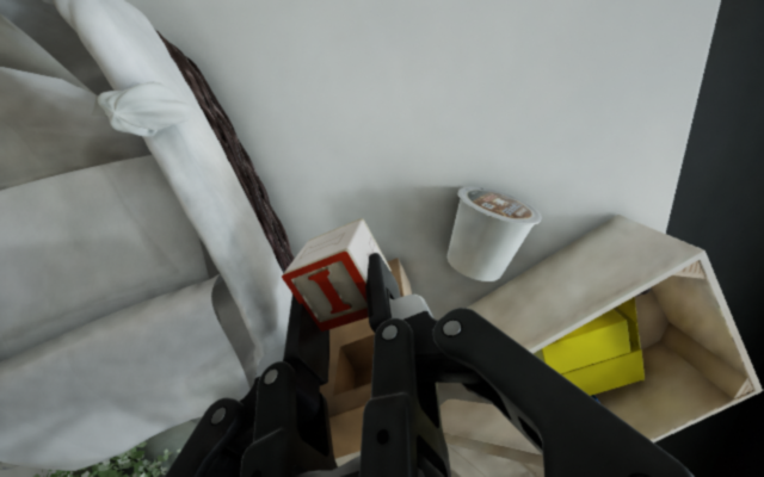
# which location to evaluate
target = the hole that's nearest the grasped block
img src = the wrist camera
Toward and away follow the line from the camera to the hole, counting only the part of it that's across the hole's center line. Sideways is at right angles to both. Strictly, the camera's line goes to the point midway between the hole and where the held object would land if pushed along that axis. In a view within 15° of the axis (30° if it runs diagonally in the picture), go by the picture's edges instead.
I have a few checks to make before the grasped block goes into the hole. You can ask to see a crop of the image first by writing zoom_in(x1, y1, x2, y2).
zoom_in(300, 217, 560, 477)
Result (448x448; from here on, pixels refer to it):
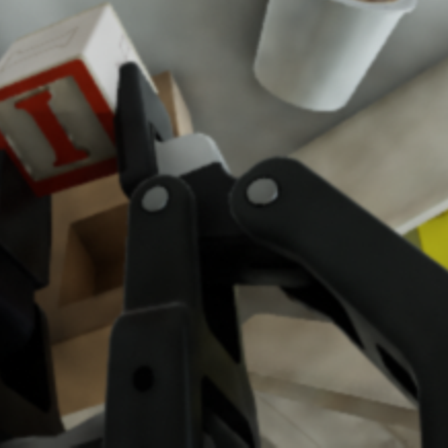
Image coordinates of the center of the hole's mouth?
[115, 243]
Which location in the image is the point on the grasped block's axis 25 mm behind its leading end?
[51, 62]
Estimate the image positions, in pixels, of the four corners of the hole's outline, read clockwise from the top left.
[69, 223], [164, 188], [172, 268], [57, 309]
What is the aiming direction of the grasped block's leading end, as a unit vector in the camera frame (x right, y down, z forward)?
[0.44, 0.83, 0.34]
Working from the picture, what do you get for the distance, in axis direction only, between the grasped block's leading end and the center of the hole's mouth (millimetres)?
27 mm
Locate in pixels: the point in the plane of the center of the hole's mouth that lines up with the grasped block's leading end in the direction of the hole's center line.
[142, 222]
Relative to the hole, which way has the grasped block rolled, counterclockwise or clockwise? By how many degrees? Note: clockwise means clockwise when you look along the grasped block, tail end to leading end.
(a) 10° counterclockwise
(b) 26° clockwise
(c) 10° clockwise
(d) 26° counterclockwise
c
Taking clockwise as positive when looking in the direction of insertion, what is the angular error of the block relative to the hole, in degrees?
10°
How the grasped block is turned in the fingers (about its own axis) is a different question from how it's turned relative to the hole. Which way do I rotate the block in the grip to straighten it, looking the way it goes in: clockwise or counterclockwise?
counterclockwise
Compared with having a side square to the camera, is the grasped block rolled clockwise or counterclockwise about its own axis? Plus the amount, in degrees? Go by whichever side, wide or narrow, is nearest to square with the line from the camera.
Clockwise, 29°
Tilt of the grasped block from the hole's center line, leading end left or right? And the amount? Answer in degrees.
Right, 3°
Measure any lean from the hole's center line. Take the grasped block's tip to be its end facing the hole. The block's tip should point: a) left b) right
a
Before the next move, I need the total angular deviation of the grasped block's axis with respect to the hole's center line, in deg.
3°
